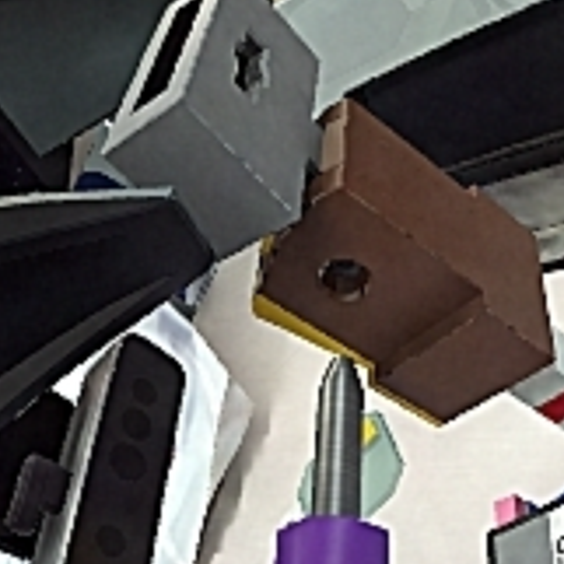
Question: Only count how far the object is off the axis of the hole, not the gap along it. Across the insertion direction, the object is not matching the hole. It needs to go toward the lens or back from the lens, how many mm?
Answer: Toward the lens, 6.7 mm.
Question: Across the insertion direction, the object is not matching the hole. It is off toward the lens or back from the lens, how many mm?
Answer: Back from the lens, 6.7 mm.
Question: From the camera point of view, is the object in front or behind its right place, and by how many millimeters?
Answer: Behind, 6.7 mm
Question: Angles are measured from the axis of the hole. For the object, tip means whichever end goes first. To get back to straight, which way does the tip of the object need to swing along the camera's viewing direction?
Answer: Away from the camera
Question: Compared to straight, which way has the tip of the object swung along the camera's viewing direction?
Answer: Toward the camera
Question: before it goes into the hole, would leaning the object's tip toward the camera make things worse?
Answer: yes
